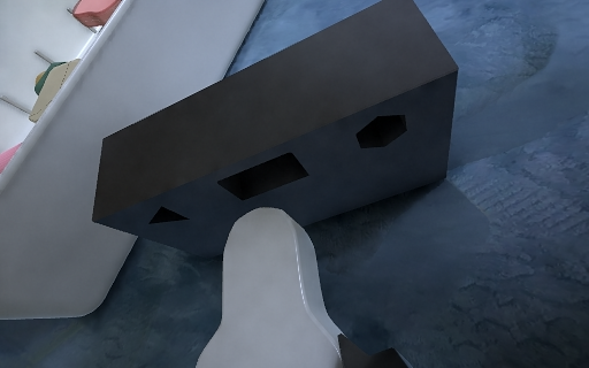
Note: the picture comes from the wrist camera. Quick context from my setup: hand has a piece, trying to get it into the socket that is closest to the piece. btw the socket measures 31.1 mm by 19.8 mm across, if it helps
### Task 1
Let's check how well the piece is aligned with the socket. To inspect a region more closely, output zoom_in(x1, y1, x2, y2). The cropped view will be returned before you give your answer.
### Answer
zoom_in(150, 48, 470, 368)
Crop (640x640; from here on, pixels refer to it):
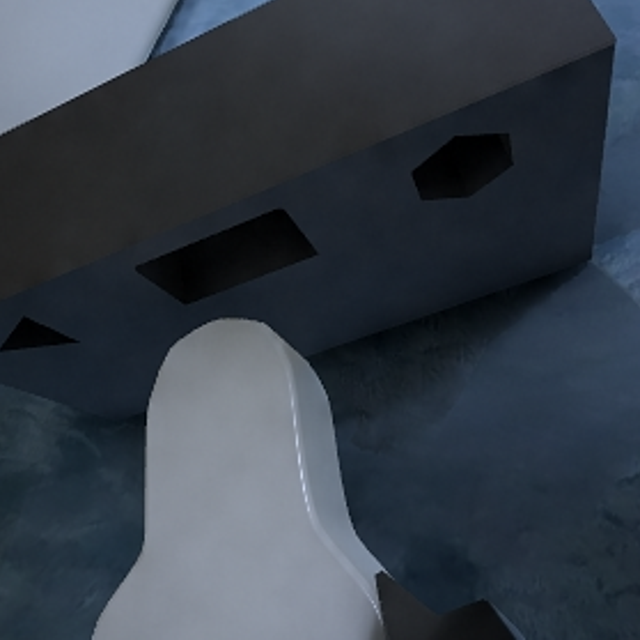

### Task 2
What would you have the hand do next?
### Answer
Tilt the piece's tail end 6 deg right, pivoting on its leading end. Move the piece 1 mm right and 8 mm to the near side. Then guide it straight in.

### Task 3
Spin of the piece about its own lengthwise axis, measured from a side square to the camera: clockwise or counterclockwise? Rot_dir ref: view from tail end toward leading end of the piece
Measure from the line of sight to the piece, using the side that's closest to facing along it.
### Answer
counterclockwise
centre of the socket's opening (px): (228, 260)
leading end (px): (236, 335)
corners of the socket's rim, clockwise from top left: (131, 267), (282, 206), (319, 254), (185, 305)
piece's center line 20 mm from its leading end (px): (241, 437)
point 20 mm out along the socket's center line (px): (245, 355)
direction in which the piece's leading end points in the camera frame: [-0.09, -0.86, 0.51]

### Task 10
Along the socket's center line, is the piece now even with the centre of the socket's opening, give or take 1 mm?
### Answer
no
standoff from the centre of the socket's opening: 12 mm
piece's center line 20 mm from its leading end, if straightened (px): (253, 436)
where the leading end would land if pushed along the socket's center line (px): (227, 281)
